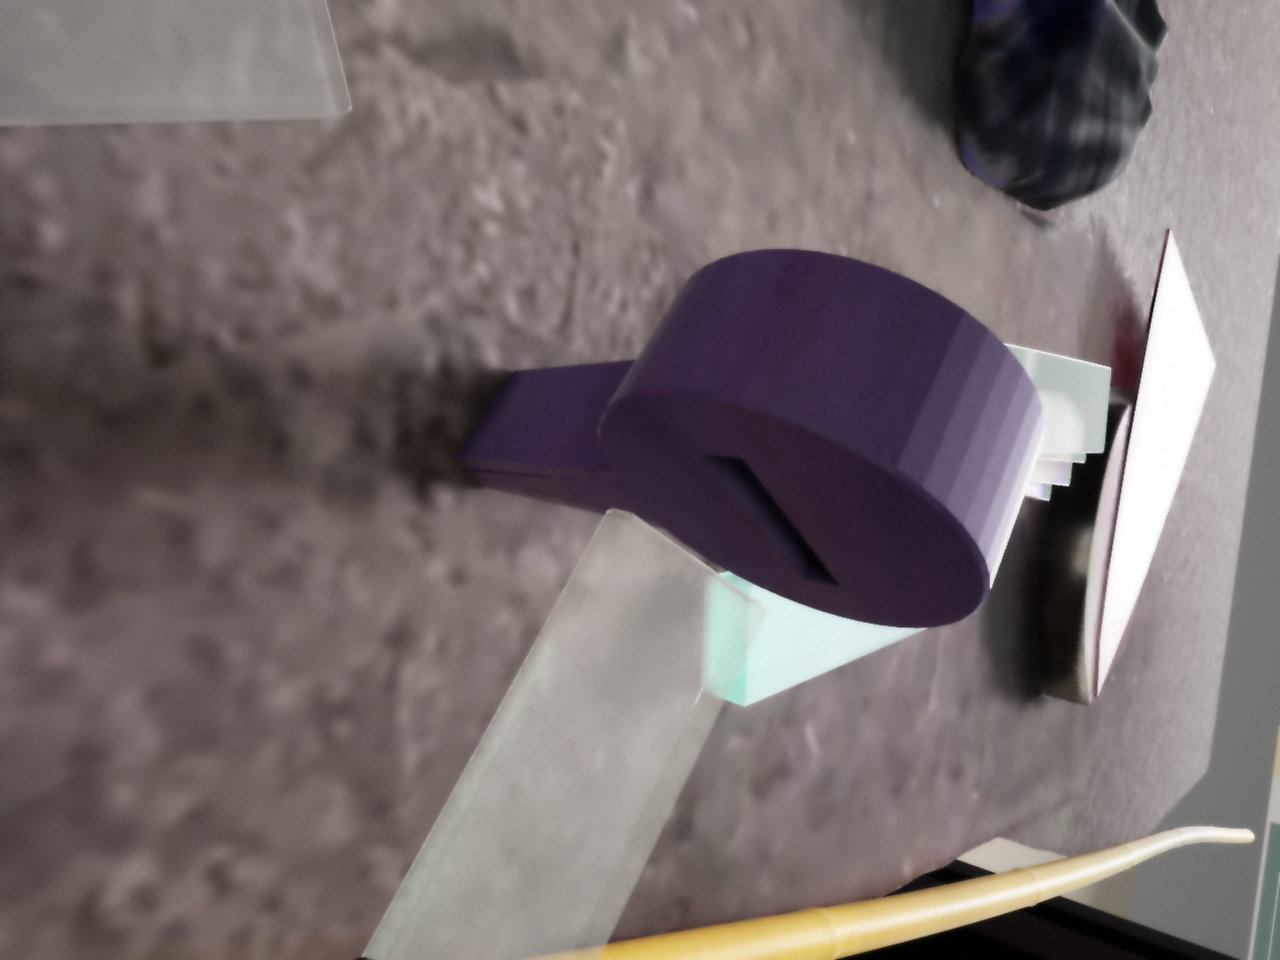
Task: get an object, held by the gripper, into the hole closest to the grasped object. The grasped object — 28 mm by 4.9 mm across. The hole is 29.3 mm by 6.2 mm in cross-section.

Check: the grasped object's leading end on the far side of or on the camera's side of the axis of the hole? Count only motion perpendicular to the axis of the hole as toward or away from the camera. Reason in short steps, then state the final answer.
Leading end at (694, 560), hole at (775, 524)
Gap along the axis ≈ 7.7 mm
Pushed straight in, it lands at (719, 511)
Its miss has a component of 13.0 px away from the camera
Scale that way ≈ 2.91 px/mm
Offset = 13.0 / 2.91 = 4.5 mm
Answer: Far side
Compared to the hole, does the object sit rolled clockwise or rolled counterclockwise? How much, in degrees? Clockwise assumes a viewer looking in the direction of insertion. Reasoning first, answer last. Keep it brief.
Across its leading end, its midline runs from (618, 508) to (759, 605)
Matched to the hole, that would run from (629, 511) to (748, 601)
So it's rolled about 9° counterclockwise
Answer: 9° counterclockwise
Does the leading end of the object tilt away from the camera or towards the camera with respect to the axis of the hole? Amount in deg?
9° towards
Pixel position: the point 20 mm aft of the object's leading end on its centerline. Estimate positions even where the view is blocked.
(621, 701)
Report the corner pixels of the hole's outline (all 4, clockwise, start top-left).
(700, 453), (741, 457), (840, 586), (801, 578)
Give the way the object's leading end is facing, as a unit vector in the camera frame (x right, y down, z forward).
[0.47, -0.86, 0.21]
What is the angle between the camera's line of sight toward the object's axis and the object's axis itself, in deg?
81
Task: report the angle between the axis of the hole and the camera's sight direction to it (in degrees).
67
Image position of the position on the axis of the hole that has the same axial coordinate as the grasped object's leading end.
(749, 576)
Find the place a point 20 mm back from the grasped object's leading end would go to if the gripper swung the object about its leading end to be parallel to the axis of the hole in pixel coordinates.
(621, 699)
